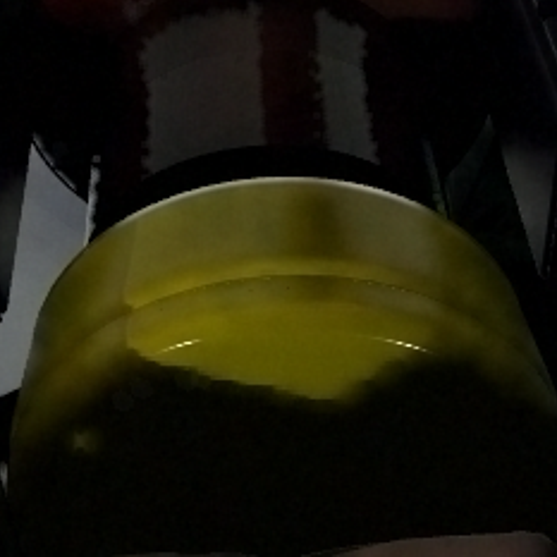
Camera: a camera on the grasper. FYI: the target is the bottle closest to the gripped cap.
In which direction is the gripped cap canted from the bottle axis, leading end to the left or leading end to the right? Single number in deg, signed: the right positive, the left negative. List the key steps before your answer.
Leading end at [277, 369]
10 mm back along its center line: [285, 474]
If it were straight, that would be at [285, 484]
The difference has a component of 0.8 px to the right
At about 13.63 px/mm, that's 0.8 / 13.63 = 0.1 mm
Its back end leans asin(0.1 / 10) = 1° that way, so its leading end points to the left
So: -1
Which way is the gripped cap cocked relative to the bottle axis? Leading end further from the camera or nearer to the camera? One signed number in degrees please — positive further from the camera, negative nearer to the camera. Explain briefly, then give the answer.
If it were straight, the gripped cap would be seen about 55° from end-on
It's seen about 48° from end-on
Its back end leans 55 - 48 = 7° nearer to the camera, so its leading end points further from the camera
So: 7
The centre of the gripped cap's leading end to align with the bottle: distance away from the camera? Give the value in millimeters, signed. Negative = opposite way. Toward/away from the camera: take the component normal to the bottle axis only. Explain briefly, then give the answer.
Leading end at [277, 369], bottle at [268, 277]
Gap along the axis ≈ 10.0 mm
Pushed straight on, it lands at [270, 271]
Its miss has a component of 5.0 px nearer to the camera
Scale that way ≈ 7.35 px/mm
Offset = 5.0 / 7.35 = 0.7 mm
So: 0.7
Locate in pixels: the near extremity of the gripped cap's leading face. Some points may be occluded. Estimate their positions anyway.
[264, 177]
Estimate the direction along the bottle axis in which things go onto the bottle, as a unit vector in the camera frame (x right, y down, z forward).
[-0.01, -0.66, 0.75]
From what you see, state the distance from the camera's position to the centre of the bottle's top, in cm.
10.2 cm
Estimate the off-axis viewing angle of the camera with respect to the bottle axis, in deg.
51°
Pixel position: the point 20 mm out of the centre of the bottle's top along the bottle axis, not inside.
[281, 489]
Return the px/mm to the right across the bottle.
11.5
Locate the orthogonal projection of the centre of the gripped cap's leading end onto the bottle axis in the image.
[274, 374]
